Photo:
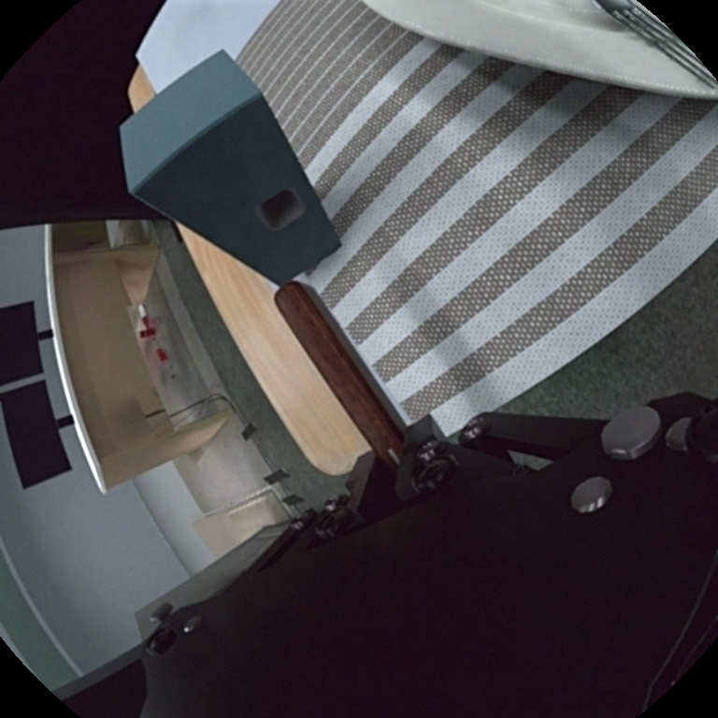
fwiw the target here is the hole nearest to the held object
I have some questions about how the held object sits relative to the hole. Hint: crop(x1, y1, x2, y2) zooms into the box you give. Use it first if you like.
crop(100, 130, 400, 430)
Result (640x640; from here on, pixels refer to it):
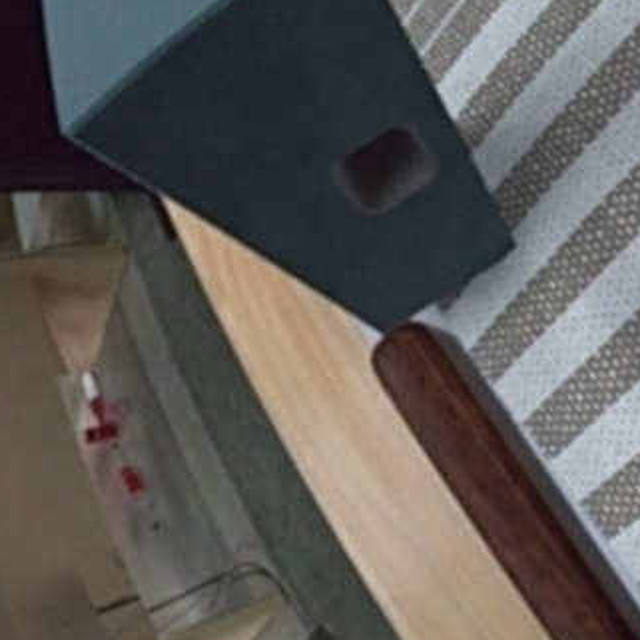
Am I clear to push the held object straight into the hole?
No. Swing the held object's back end 4 degrees left, pivoting on its leading end. Turn it 9 degrees clockwise, as seen from its back end. Move the held object 9.6 mm right. Then slide it straight in.
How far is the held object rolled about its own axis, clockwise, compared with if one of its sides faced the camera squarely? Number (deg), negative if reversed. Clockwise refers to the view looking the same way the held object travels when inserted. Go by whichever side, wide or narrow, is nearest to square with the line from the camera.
-18
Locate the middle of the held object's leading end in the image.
(404, 336)
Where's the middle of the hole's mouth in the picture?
(386, 171)
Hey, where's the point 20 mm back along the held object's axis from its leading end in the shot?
(480, 452)
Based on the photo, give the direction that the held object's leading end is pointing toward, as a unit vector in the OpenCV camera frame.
[-0.56, -0.82, 0.08]
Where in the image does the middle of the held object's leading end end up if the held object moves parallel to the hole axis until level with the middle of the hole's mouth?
(332, 201)
